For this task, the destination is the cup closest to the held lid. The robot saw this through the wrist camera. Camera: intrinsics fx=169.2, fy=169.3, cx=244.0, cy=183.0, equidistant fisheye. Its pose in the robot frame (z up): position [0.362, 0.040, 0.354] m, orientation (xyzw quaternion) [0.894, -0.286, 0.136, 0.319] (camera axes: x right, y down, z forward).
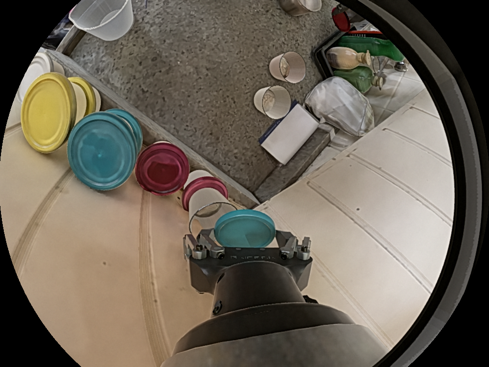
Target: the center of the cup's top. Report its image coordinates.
(215, 224)
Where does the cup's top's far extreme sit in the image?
(224, 238)
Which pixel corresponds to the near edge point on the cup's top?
(204, 206)
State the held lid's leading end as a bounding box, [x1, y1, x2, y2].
[214, 209, 275, 247]
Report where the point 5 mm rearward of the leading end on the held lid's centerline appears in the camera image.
(244, 234)
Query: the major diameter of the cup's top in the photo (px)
53 px
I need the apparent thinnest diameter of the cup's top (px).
37 px
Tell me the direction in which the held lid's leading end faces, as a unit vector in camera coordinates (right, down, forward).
[-0.02, -0.57, 0.82]
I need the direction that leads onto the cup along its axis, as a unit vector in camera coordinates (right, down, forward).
[-0.42, -0.49, 0.76]
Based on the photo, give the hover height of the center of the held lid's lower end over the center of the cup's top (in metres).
0.0324 m
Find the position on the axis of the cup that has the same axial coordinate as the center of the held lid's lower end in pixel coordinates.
(223, 240)
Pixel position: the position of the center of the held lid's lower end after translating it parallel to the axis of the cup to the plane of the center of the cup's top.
(235, 215)
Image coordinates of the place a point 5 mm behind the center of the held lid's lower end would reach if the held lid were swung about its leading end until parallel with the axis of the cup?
(246, 233)
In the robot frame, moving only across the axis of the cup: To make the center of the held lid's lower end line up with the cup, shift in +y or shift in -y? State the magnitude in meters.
+y, 0.0109 m
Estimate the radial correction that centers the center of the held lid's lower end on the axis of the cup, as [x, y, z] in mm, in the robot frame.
[-29.5, 10.9, 0.0]
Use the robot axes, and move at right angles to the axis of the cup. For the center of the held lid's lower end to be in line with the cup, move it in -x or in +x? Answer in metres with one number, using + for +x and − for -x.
-0.0295
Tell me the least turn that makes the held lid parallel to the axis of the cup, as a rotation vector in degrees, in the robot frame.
[9, 22, 0]
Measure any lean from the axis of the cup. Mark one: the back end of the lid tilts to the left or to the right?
left
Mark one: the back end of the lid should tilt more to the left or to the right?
right
